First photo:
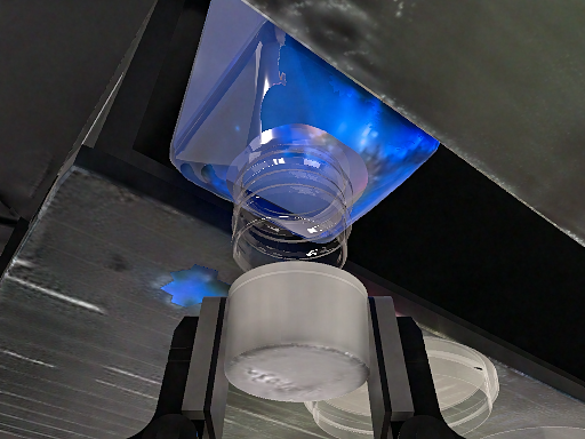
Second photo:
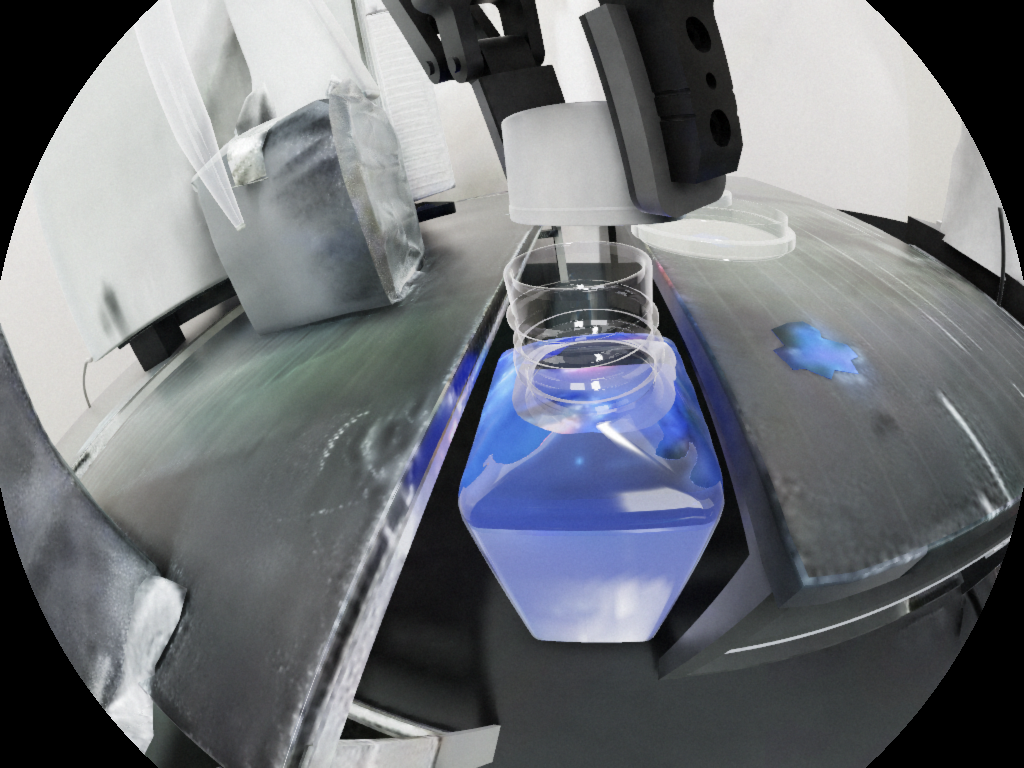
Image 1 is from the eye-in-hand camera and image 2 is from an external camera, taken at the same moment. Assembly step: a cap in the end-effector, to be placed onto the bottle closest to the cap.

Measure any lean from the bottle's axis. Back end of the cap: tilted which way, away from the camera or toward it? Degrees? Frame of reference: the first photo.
Away from the camera, 4.2°
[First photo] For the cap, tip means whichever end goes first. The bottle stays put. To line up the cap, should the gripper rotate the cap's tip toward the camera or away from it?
Rotate the tip 4.2° away from the camera.
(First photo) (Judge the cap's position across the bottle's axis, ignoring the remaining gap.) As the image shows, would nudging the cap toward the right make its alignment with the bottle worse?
Yes
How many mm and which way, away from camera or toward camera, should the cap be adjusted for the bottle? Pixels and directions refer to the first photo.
10 mm toward the camera.
